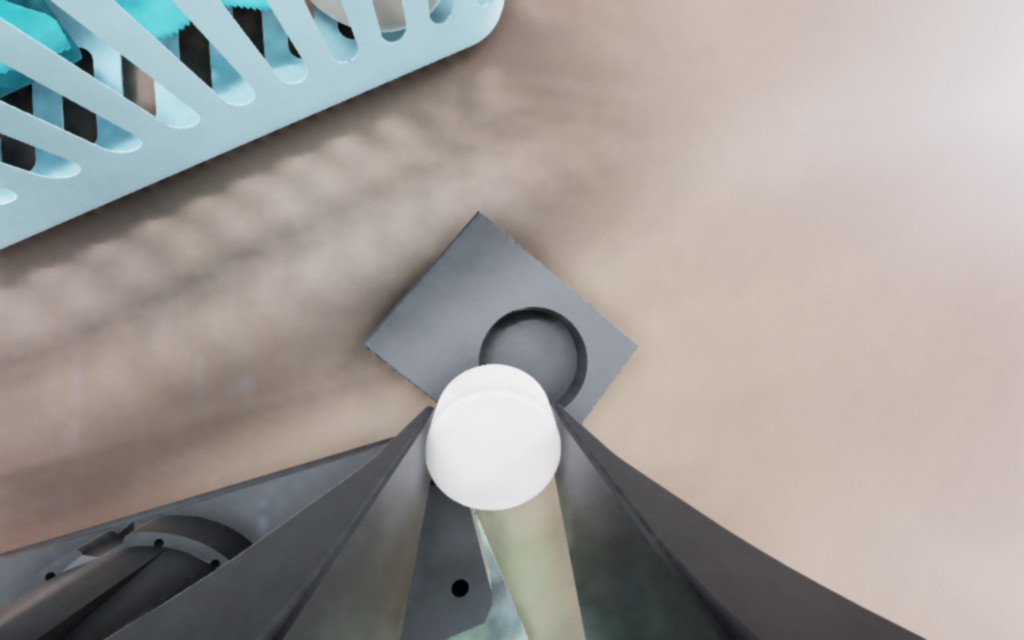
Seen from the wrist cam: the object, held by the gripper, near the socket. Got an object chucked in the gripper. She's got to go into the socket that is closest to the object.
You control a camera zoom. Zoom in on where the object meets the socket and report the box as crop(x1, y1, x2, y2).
crop(280, 250, 670, 640)
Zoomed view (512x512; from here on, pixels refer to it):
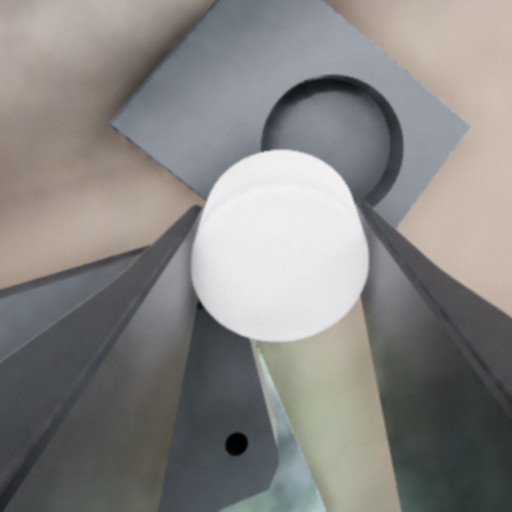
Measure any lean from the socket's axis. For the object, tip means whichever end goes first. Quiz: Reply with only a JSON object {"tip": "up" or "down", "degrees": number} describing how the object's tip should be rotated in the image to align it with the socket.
{"tip": "down", "degrees": 16}
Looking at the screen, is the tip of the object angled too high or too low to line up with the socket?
Too high
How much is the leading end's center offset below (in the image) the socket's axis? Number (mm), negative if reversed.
18.2
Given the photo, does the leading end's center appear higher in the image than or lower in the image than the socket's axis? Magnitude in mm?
Lower, 18.2 mm
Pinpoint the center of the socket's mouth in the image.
(333, 147)
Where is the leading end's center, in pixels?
(280, 220)
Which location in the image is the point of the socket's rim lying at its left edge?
(260, 147)
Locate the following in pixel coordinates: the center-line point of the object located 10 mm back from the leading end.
(280, 242)
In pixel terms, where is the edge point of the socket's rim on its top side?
(333, 74)
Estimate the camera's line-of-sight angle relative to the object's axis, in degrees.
30 deg
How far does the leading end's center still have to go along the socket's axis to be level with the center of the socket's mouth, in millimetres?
Can't tell exactly when looking along the axis: roughly 2 to 15 mm. A side view would settle it.
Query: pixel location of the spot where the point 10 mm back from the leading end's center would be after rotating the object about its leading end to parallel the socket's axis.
(283, 231)
